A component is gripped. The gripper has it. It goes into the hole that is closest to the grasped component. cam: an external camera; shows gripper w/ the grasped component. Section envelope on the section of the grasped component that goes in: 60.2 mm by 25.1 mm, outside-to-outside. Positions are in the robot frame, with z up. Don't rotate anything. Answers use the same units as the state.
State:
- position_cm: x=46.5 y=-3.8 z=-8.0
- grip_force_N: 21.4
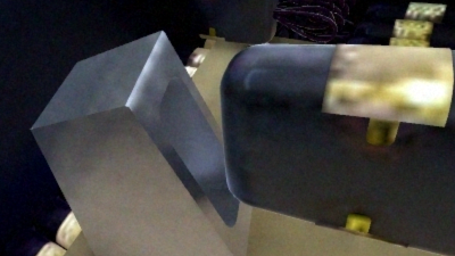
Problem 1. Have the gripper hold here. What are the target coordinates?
x=46.5 y=-3.8 z=-8.0
